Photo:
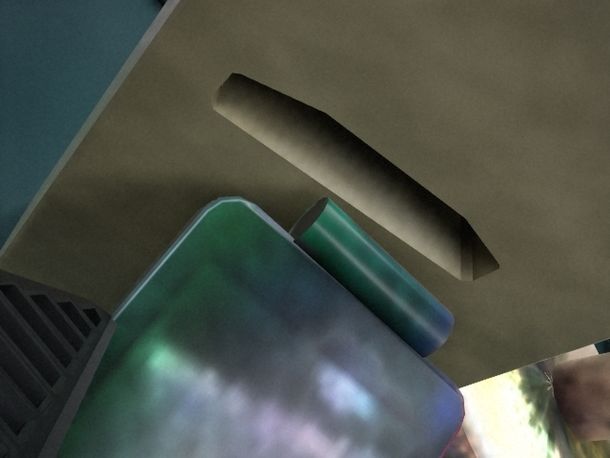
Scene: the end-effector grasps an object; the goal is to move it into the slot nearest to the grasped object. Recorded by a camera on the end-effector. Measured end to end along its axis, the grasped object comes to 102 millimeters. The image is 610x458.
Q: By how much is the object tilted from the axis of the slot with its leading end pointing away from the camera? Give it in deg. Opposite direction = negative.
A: -19
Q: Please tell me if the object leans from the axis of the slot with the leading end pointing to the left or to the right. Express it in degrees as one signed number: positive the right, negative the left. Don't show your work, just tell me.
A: +29
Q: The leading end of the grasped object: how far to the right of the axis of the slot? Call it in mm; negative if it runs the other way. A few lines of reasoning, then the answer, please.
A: Leading end at [388, 256], slot at [374, 187]
Gap along the axis ≈ 6.0 mm
Pushed straight in, it lands at [391, 225]
Its miss has a component of 21.1 px to the right
Scale that way ≈ 6.8 px/mm
Offset = 21.1 / 6.8 = 3.1 mm
Answer: +3.1
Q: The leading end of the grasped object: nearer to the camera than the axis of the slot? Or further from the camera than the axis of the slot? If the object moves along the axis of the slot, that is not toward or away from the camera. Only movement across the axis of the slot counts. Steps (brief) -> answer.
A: Leading end at [388, 256], slot at [374, 187]
Gap along the axis ≈ 6.0 mm
Pushed straight in, it lands at [391, 225]
Its miss has a component of 36.4 px further from the camera
Scale that way ≈ 4.62 px/mm
Offset = 36.4 / 4.62 = 7.9 mm
Answer: Further
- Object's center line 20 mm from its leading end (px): [306, 367]
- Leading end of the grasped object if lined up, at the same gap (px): [370, 218]
